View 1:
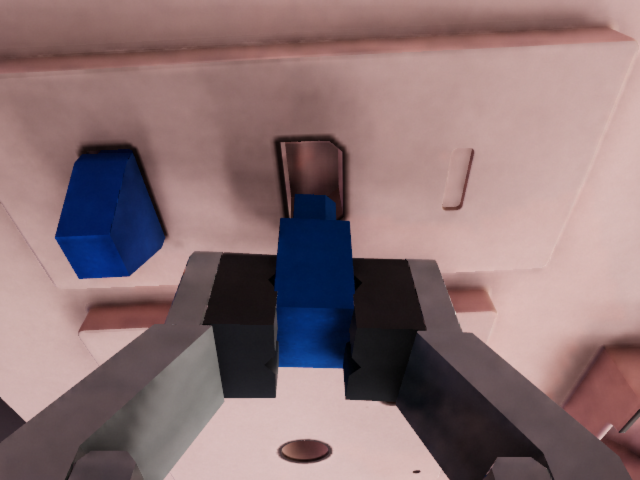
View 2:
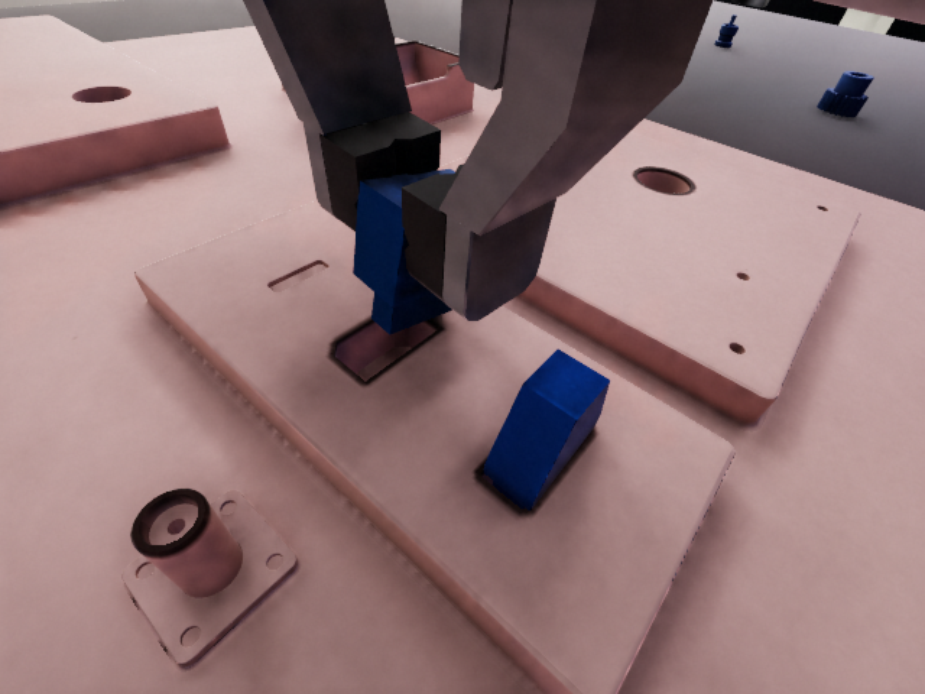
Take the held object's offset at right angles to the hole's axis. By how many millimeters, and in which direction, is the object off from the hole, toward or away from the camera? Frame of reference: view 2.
4.2 mm away from the camera

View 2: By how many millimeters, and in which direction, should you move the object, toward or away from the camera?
4.2 mm toward the camera

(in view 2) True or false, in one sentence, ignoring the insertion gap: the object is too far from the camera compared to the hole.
True, it is too far from the camera.

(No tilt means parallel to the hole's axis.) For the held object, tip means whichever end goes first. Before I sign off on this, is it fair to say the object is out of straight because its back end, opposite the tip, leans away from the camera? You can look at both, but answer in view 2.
Yes

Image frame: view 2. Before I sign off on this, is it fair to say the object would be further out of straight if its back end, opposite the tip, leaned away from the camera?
Yes

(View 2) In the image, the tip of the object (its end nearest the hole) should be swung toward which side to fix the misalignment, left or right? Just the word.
right

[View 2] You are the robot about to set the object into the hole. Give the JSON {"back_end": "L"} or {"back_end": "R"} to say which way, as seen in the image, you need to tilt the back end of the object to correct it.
{"back_end": "L"}

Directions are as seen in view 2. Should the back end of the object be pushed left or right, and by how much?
Left, 9°

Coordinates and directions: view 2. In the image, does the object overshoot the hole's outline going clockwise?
Yes.

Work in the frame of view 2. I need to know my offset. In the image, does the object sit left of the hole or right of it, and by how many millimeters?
Right of it, 5.1 mm

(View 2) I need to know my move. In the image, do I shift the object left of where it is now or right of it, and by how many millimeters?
Left of it, 5.1 mm

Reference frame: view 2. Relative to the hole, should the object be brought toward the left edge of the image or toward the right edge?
It should be brought toward the left edge.
